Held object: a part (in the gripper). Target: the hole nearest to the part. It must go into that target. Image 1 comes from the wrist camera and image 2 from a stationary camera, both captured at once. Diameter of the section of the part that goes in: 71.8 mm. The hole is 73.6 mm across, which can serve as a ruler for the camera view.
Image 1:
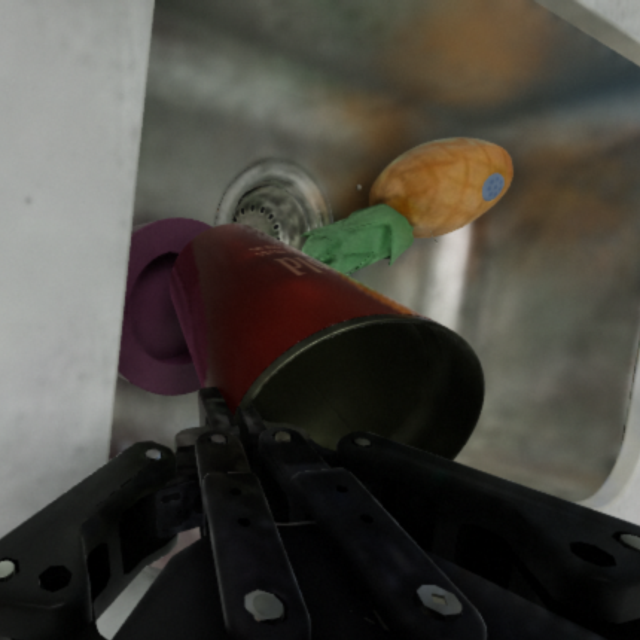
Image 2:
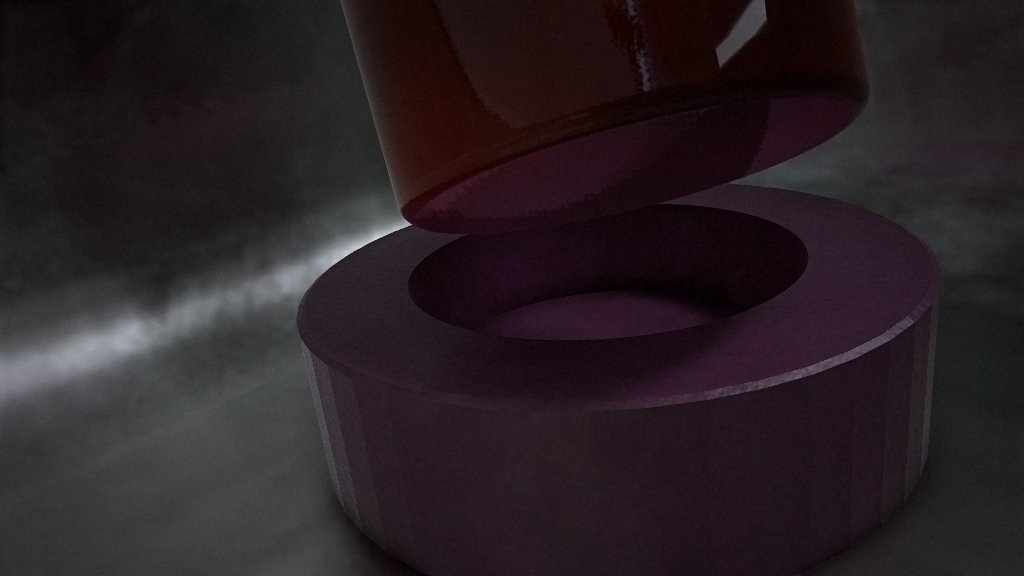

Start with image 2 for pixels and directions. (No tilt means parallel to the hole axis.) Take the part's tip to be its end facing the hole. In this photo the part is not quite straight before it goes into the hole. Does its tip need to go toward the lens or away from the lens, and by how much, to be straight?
Away from the lens, 24°

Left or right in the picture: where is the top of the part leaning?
Left

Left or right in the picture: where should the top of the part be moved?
Right

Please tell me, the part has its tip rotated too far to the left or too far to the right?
Too far to the right.

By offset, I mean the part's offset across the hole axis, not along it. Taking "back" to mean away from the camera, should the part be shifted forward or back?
back

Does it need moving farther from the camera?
Yes.

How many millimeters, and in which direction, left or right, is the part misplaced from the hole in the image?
5.5 mm, right

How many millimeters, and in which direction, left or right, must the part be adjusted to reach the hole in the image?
5.5 mm, left
